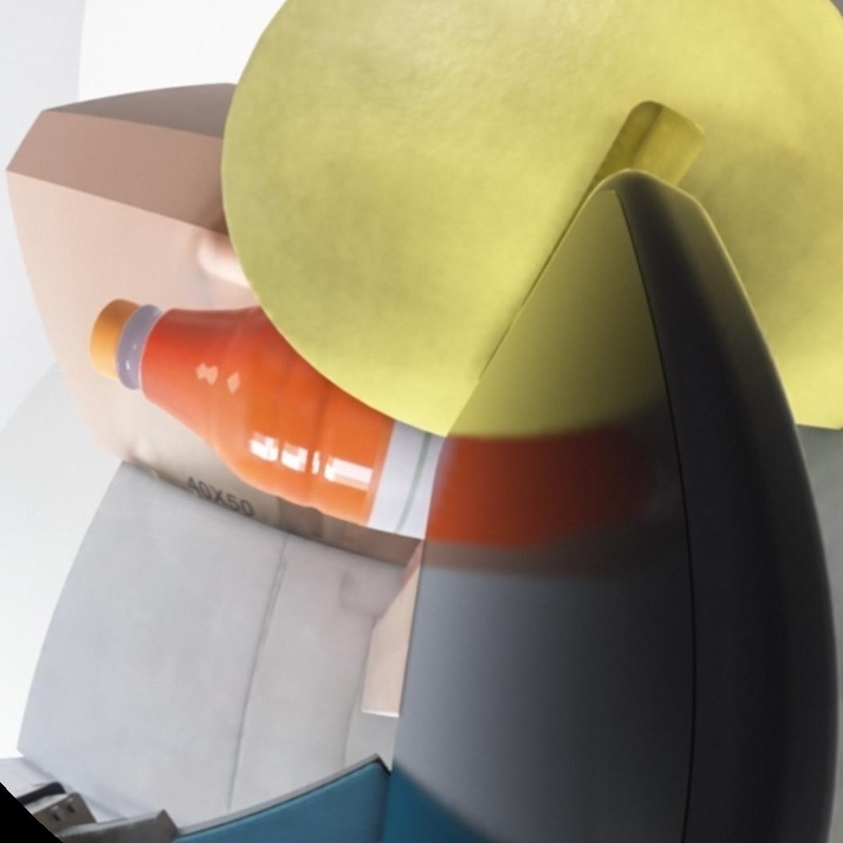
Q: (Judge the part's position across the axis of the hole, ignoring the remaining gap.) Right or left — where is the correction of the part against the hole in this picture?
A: Right

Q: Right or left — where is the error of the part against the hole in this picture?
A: Left

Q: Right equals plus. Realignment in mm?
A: 8.1 mm

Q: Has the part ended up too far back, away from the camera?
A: No

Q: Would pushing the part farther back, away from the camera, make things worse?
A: No
